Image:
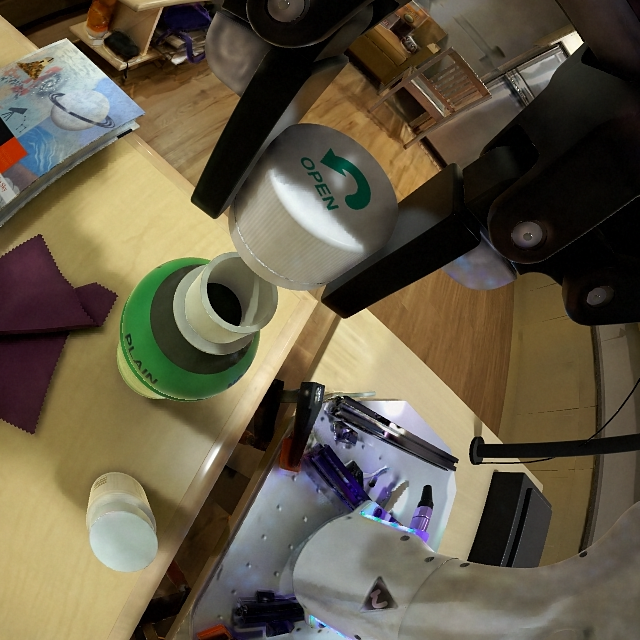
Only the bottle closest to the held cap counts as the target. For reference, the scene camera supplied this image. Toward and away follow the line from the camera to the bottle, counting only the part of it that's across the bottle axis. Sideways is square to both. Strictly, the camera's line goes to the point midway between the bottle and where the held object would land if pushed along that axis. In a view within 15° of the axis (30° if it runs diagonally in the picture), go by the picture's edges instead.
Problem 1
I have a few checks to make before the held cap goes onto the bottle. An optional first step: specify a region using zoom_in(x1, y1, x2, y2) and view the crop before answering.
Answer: zoom_in(130, 130, 390, 390)
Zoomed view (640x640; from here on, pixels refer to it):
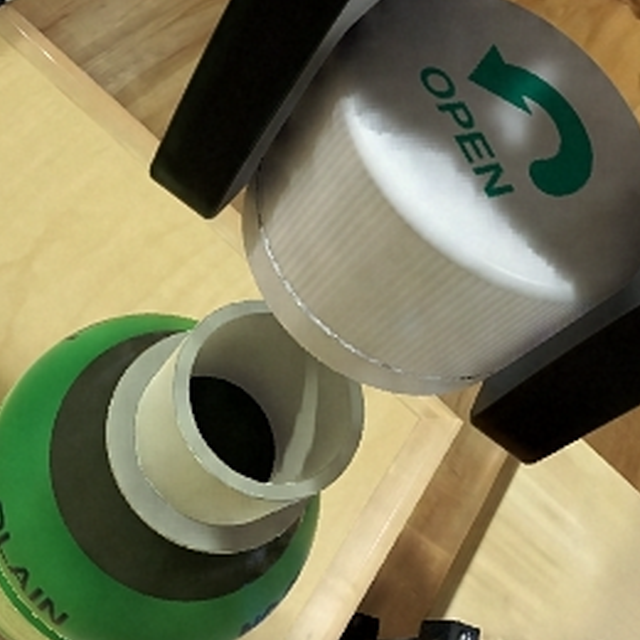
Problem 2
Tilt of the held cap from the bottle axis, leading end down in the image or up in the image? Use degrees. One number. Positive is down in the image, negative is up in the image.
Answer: 4
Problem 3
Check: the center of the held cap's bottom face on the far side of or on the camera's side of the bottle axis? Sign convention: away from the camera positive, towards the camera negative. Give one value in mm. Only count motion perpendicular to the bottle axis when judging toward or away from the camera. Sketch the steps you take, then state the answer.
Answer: Leading end at [397, 243], bottle at [274, 396]
Gap along the axis ≈ 26.9 mm
Pushed straight on, it lands at [281, 339]
Its miss has a component of 40.8 px away from the camera
Scale that way ≈ 7.18 px/mm
Offset = 40.8 / 7.18 = 5.7 mm
=> 5.7
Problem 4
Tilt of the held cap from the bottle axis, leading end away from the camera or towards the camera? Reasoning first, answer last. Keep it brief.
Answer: Leading end at [397, 243]
20 mm back along its center line: [516, 125]
If it were straight, that would be at [536, 135]
The difference has a component of 8.6 px towards the camera
At about 7.44 px/mm, that's 8.6 / 7.44 = 1.2 mm
Its rear end leans asin(1.2 / 20) = 3° that way, so its leading end points away from the camera
=> away
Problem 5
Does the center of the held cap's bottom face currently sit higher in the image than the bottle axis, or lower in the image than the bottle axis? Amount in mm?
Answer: higher, 4.8 mm
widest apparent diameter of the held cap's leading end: 319 px
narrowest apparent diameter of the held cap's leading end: 250 px
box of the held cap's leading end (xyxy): [240, 112, 530, 396]
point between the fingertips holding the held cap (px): [383, 261]
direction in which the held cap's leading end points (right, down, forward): [-0.52, 0.23, 0.82]
